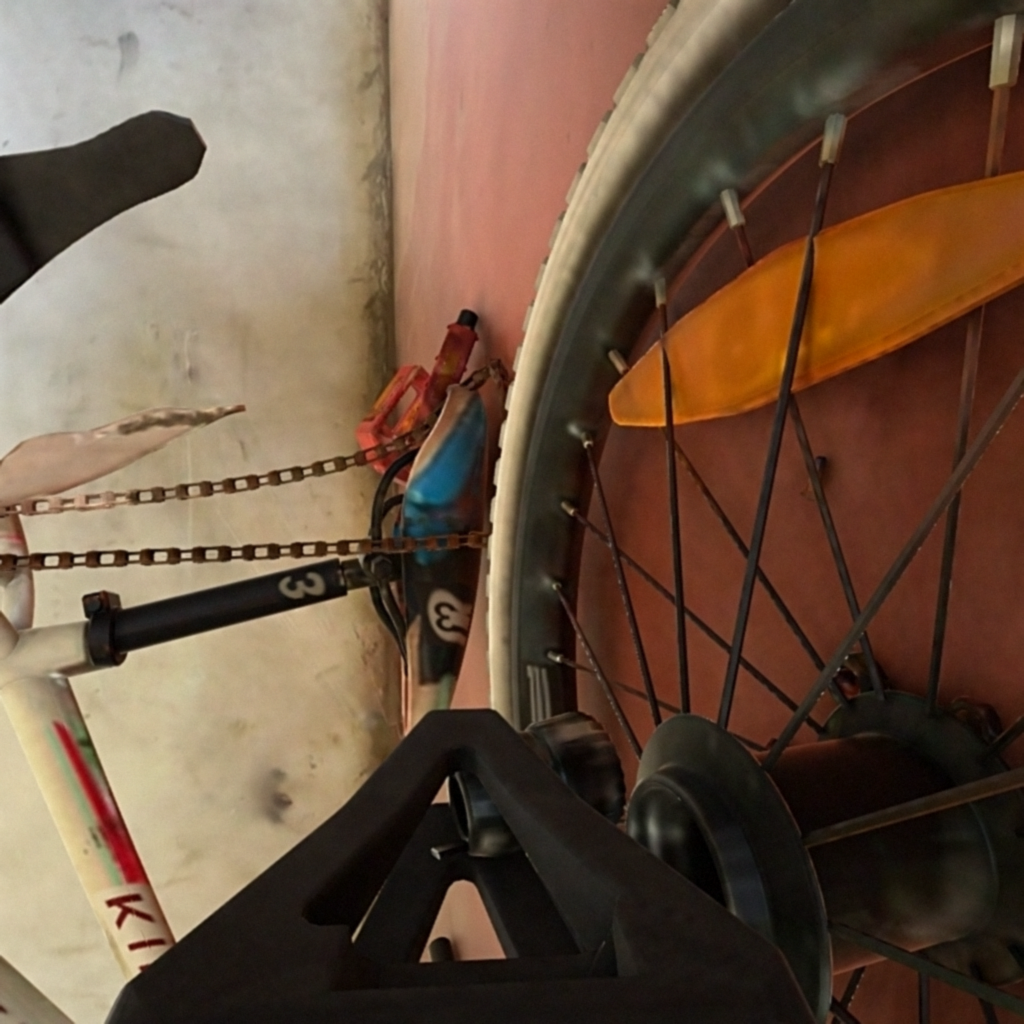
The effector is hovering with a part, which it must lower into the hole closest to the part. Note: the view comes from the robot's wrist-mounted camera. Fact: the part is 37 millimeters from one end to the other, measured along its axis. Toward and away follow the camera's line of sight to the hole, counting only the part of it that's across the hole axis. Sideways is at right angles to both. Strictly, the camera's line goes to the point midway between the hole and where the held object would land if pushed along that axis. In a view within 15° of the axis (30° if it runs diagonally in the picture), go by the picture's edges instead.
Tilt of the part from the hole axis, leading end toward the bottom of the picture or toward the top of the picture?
up

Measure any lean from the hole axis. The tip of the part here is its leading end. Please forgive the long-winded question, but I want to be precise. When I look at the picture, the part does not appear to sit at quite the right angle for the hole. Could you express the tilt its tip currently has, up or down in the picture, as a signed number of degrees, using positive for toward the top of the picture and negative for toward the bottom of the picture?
+6°

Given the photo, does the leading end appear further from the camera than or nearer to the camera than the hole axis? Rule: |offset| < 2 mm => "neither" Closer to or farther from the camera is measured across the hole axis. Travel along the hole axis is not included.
further

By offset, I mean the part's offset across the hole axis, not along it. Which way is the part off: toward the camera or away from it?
Away from the camera, 5.7 mm.

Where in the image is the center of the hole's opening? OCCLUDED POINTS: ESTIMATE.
(670, 882)

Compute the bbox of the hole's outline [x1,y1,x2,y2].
[627, 785, 726, 991]

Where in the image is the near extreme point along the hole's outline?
(718, 882)

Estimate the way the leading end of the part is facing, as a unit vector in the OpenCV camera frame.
[0.93, -0.12, 0.36]

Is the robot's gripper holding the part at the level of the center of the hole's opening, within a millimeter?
no

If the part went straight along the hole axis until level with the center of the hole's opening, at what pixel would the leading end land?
(628, 761)
